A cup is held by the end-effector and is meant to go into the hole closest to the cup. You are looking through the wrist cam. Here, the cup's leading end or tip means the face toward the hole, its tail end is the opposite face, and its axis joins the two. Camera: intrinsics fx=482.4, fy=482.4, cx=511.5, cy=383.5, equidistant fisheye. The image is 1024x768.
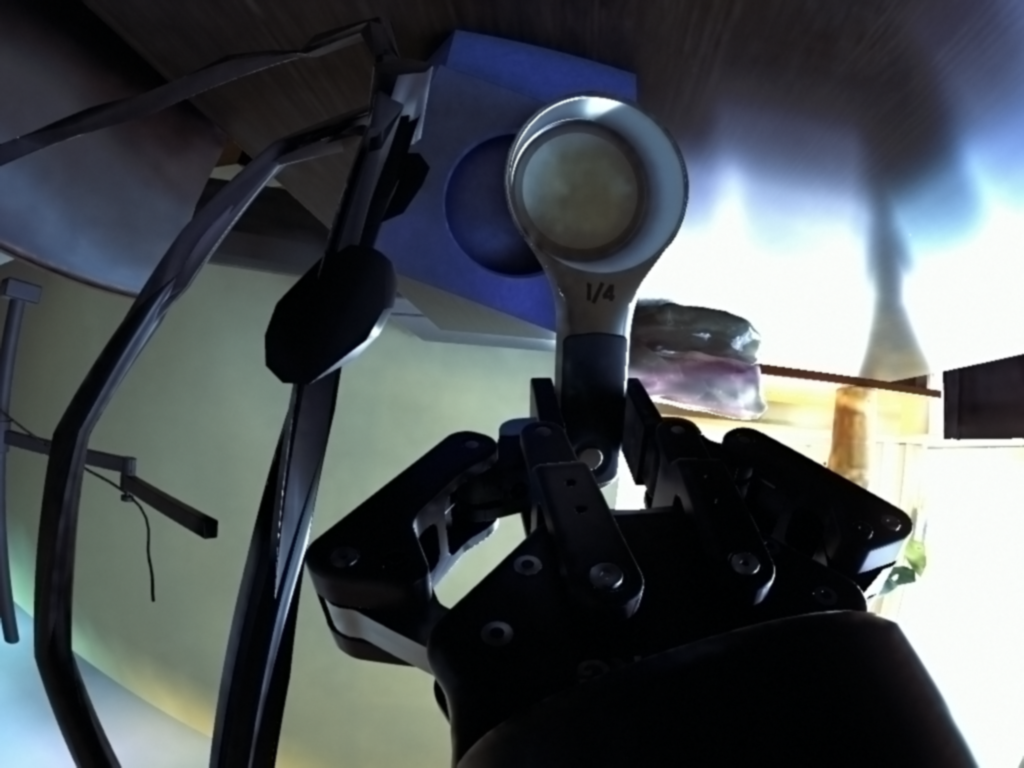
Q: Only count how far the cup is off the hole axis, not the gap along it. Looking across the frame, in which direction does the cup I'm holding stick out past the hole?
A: To the right.
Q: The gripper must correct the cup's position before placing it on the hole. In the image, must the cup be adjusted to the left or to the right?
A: To the left
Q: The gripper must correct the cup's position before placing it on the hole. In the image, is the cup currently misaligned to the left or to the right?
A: To the right
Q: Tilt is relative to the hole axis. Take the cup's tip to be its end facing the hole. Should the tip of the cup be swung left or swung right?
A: It should be swung right.
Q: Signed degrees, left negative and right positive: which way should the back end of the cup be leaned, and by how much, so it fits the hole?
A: -4°
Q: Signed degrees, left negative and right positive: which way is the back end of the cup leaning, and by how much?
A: +4°
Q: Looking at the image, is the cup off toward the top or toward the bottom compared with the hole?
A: It's off toward the top of the image.
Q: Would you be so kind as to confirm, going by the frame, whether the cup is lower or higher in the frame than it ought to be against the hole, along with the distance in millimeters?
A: Higher, 4.7 mm
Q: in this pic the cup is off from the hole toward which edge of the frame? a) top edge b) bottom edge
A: a
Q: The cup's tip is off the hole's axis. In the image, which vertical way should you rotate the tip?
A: Up
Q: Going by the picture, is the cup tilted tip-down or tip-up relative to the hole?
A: tip-down
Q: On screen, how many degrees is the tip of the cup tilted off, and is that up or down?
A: 2°, down
